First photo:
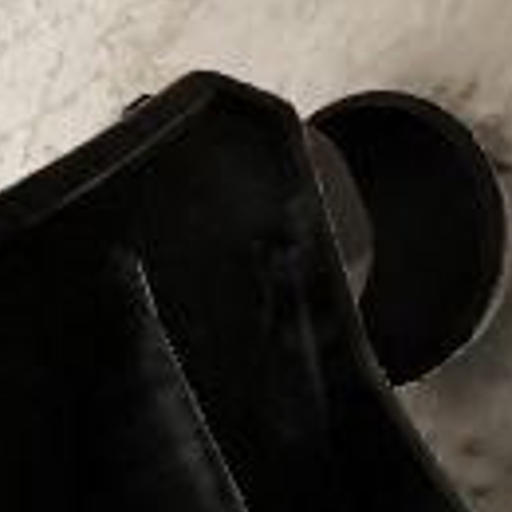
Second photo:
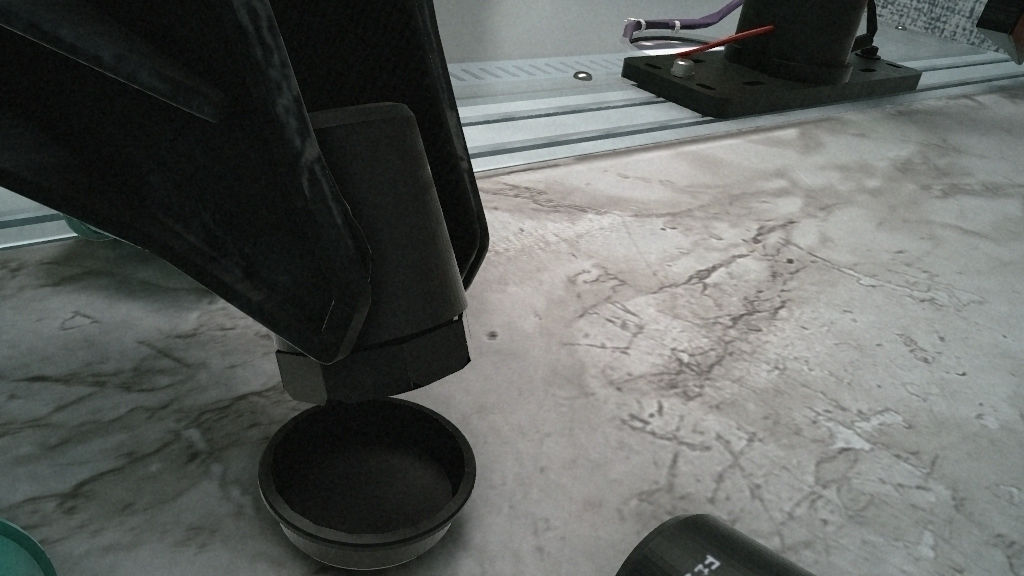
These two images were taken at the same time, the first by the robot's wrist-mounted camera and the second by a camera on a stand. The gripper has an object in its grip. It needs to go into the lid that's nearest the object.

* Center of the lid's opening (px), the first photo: (360, 238)
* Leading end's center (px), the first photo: (252, 225)
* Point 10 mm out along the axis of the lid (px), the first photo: (310, 227)
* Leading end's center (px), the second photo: (384, 370)
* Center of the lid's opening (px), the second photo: (370, 460)
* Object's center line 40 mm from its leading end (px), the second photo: (330, 121)
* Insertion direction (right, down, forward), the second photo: [-0.13, 0.86, 0.50]
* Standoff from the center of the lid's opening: 18 mm
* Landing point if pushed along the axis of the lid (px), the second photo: (379, 454)
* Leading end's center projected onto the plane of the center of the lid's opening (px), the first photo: (345, 244)

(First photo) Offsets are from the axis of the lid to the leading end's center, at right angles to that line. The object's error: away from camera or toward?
Away from the camera.

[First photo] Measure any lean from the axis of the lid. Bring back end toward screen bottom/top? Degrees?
Toward screen top, 24°

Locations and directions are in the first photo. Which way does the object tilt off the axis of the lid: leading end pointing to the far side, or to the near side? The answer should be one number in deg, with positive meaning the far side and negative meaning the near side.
+9

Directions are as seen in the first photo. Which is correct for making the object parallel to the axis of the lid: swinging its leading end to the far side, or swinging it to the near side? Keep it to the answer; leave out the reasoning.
Near side

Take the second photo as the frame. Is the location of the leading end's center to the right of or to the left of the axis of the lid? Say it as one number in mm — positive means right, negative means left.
+1

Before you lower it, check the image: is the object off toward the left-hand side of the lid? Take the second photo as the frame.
No
